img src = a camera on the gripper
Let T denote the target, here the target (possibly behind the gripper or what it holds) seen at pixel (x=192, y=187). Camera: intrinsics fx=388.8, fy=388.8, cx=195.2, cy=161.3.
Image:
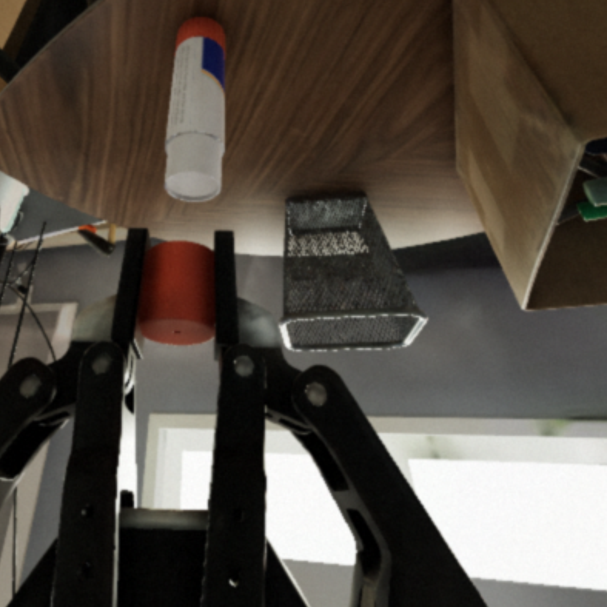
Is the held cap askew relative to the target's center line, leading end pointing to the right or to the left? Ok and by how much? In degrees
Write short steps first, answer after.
Leading end at [182, 259]
20 mm back along its center line: [178, 314]
If it were straight, that would be at [178, 316]
The difference has a component of 0.4 px to the left
At about 3.0 px/mm, that's 0.4 / 3.0 = 0.1 mm
Its tail end leans asin(0.1 / 20) = 0° that way
So: 0°

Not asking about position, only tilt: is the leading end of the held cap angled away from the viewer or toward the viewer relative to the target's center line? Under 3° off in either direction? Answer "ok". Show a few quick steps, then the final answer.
If it were straight, the held cap would be seen about 69° from end-on
It's seen about 61° from end-on
Its tail end leans 69 - 61 = 8° toward the viewer, so its leading end points away from the viewer
So: Away

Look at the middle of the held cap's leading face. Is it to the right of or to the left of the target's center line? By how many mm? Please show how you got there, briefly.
Leading end at [182, 259], target at [192, 187]
Gap along the axis ≈ 29.9 mm
Pushed straight on, it lands at [186, 189]
Its miss has a component of 6.0 px to the left
Scale that way ≈ 2.45 px/mm
Offset = 6.0 / 2.45 = 2.4 mm
So: Left, 2.4 mm
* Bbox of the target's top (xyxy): [164, 171, 220, 201]
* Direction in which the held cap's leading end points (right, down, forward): [0.04, -0.73, 0.68]
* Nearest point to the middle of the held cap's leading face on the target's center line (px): [188, 258]
